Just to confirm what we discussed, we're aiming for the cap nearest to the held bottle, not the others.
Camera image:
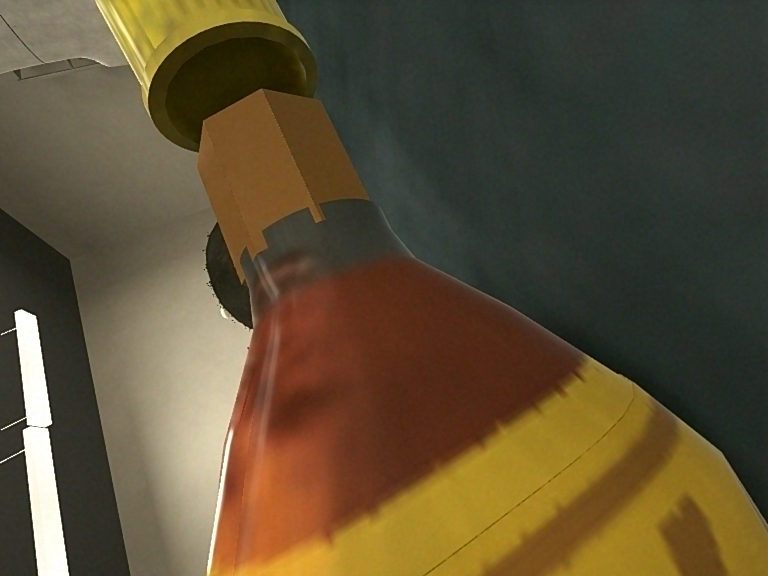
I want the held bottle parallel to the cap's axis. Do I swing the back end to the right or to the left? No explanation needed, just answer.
right
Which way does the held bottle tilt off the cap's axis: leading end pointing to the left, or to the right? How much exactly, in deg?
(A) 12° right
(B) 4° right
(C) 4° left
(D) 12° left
B
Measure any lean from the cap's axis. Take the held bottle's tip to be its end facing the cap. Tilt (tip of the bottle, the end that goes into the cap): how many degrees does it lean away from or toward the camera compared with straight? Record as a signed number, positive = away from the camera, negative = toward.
11°
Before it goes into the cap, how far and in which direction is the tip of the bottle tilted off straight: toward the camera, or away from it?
11° away from the camera
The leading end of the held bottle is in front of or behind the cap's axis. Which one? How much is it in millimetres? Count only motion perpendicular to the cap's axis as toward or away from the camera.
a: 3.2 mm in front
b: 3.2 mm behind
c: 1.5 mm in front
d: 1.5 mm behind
a
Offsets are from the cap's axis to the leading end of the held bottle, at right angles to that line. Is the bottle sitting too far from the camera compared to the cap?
No
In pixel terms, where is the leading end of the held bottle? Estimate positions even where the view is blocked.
[271, 150]
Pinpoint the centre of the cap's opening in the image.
[243, 101]
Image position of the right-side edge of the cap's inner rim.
[306, 72]
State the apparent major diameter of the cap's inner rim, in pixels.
145 px
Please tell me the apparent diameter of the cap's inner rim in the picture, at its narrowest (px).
105 px
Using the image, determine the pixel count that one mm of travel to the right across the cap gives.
5.1
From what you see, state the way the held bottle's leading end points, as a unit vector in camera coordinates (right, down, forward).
[-0.42, -0.89, 0.19]
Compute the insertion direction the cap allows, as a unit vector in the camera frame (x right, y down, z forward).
[-0.48, -0.88, 0.00]
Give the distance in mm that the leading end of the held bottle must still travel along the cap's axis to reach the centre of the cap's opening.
13.0 mm
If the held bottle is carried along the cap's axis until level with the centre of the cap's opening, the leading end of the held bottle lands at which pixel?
[238, 90]
